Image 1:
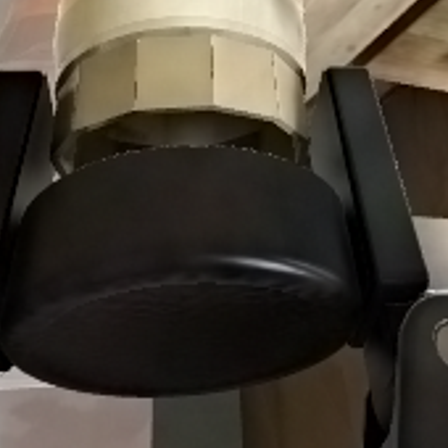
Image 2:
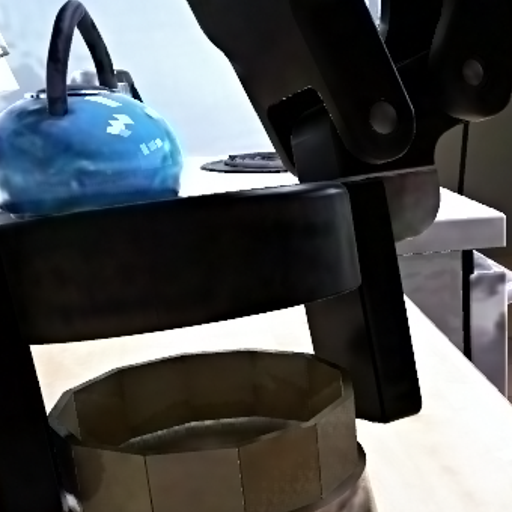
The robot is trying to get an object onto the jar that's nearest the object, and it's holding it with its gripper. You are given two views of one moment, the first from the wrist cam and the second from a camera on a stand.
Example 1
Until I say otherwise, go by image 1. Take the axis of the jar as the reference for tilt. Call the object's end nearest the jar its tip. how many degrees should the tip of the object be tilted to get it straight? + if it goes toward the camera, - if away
+9°
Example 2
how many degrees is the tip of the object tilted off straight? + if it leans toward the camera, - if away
-9°
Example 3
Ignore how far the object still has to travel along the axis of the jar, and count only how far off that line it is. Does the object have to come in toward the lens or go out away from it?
out
